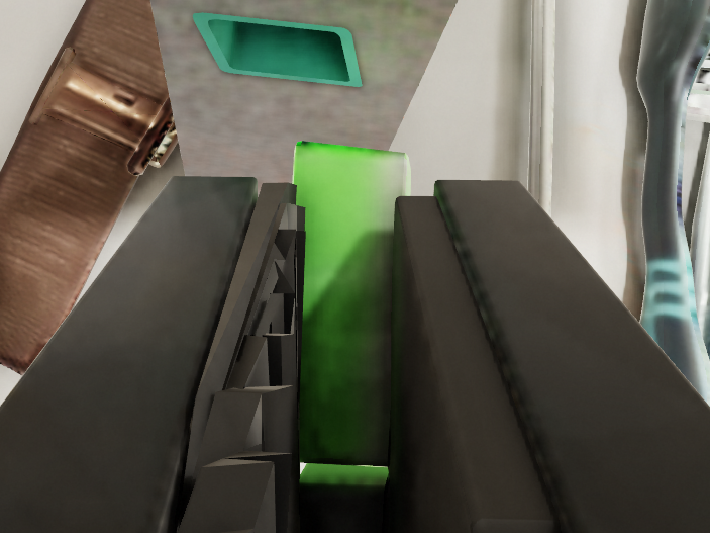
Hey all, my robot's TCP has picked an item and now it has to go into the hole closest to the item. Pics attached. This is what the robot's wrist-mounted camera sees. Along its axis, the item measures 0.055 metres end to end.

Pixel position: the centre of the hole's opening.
(283, 52)
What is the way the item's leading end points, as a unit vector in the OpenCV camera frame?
[0.05, -1.00, 0.07]
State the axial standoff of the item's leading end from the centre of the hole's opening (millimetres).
7.6
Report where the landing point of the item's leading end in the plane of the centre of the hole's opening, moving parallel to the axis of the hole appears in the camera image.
(362, 60)
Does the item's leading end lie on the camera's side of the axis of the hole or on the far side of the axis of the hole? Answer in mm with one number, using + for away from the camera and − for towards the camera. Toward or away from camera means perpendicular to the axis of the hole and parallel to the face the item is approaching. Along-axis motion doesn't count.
0.4
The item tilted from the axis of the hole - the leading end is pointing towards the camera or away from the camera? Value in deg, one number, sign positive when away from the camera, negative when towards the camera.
-3.7
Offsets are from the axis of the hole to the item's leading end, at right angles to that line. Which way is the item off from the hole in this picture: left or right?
right
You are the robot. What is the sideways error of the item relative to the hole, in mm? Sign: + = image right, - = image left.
+6.6 mm
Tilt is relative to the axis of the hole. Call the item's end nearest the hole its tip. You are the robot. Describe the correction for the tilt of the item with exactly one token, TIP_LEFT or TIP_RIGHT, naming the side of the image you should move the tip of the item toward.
TIP_RIGHT
